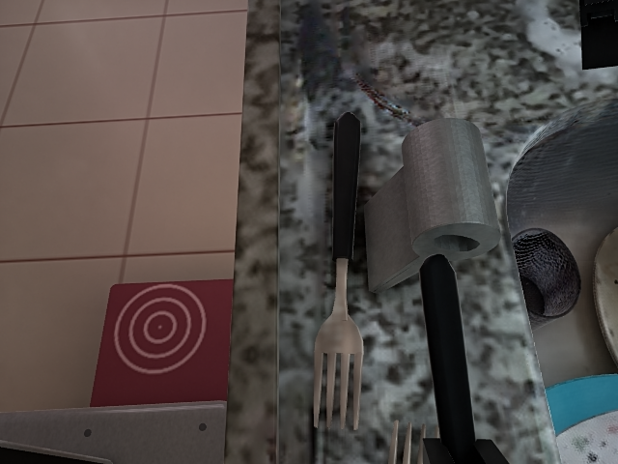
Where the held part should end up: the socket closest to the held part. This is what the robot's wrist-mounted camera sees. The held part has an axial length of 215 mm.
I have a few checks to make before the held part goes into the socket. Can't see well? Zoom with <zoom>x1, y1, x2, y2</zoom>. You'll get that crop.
<zoom>350, 190, 550, 390</zoom>
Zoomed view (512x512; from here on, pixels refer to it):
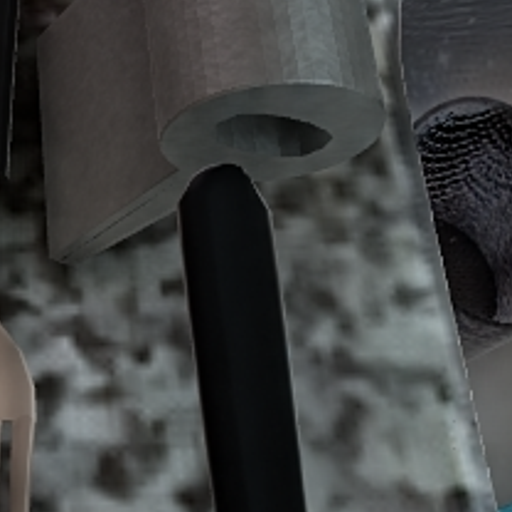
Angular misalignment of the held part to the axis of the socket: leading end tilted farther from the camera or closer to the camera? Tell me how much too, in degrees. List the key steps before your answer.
Leading end at (219, 174)
30 mm back along its center line: (242, 354)
If it were straight, that would be at (242, 354)
The difference has a component of 0.0 px closer to the camera
At about 1.95 px/mm, that's 0.0 / 1.95 = 0.0 mm
Its tail end leans asin(0.0 / 30) = 0° that way
So: 0°
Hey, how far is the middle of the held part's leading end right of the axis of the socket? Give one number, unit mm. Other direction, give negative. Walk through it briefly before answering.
Leading end at (219, 174), socket at (271, 136)
Gap along the axis ≈ 7.0 mm
Pushed straight in, it lands at (214, 135)
Its miss has a component of 56.2 px left
Scale that way ≈ 6.24 px/mm
Offset = 56.2 / 6.24 = 9.0 mm
So: -9.0
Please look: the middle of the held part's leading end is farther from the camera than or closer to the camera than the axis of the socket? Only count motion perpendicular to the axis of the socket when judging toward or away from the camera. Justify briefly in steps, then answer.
Leading end at (219, 174), socket at (271, 136)
Gap along the axis ≈ 7.0 mm
Pushed straight in, it lands at (214, 135)
Its miss has a component of 7.7 px closer to the camera
Scale that way ≈ 2.65 px/mm
Offset = 7.7 / 2.65 = 2.9 mm
So: closer
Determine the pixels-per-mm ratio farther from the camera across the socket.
2.6
